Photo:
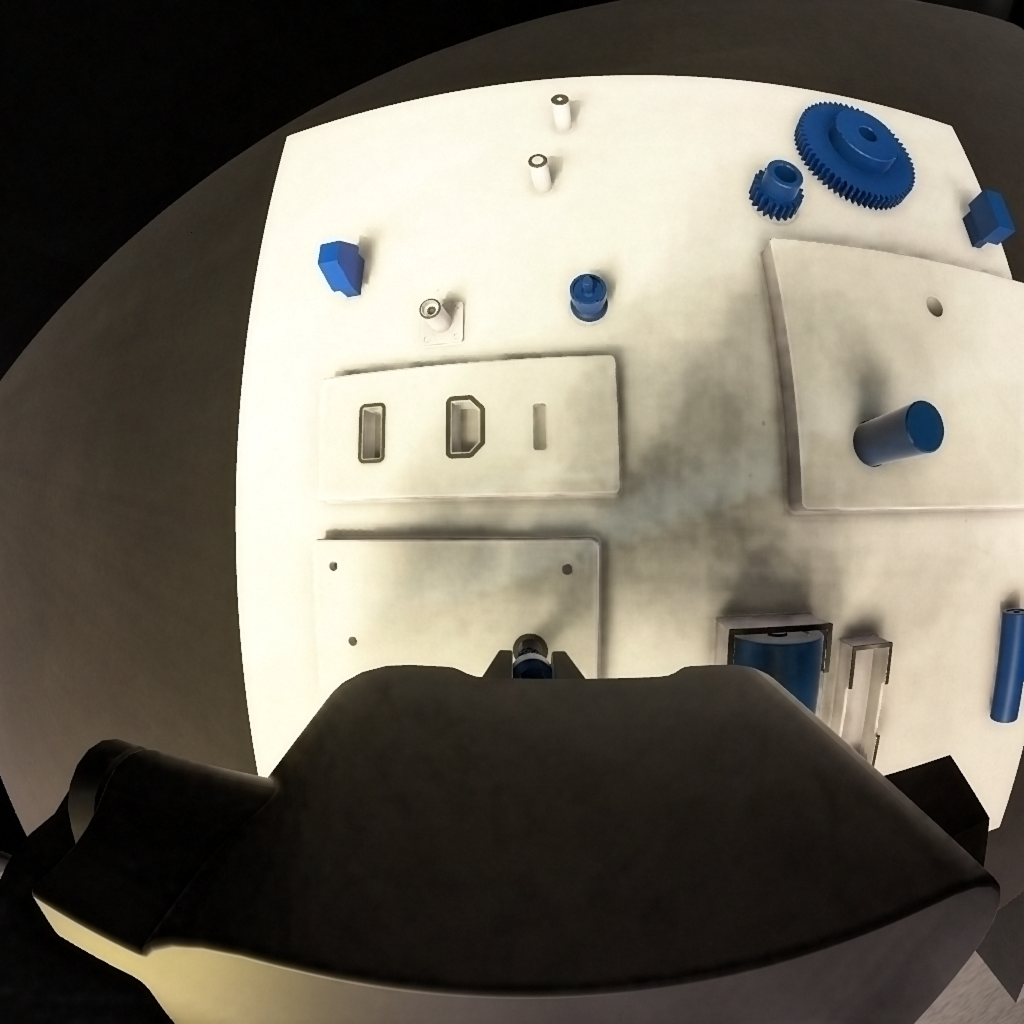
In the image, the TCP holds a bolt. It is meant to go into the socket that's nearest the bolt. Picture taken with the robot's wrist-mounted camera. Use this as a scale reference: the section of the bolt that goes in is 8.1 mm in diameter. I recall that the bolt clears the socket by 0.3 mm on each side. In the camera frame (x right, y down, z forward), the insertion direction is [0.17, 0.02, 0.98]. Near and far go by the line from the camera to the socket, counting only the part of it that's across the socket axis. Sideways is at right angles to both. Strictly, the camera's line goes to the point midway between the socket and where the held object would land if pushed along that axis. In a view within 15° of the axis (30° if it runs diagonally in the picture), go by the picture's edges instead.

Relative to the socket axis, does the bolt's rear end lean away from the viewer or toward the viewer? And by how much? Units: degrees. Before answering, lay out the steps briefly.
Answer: Leading end at [528, 658]
20 mm back along its center line: [531, 672]
If it were straight, that would be at [519, 674]
The difference has a component of 7.2 px toward the viewer
At about 3.06 px/mm, that's 7.2 / 3.06 = 2.4 mm
Its rear end leans asin(2.4 / 20) = 7° that way, so its leading end points away from the viewer
=> 7° toward

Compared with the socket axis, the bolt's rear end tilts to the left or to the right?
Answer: right

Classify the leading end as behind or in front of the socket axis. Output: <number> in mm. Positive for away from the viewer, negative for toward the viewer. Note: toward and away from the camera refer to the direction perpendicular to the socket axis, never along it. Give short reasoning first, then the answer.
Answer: Leading end at [528, 658], socket at [530, 650]
Gap along the axis ≈ 4.7 mm
Pushed straight in, it lands at [530, 655]
Its miss has a component of 3.6 px away from the viewer
Scale that way ≈ 2.69 px/mm
Offset = 3.6 / 2.69 = 1.3 mm
=> +1.3

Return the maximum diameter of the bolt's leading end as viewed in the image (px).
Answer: 24

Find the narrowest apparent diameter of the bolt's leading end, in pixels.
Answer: 22

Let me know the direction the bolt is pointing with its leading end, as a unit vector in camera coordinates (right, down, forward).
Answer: [0.00, 0.07, 1.00]

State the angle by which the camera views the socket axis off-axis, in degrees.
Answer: 16
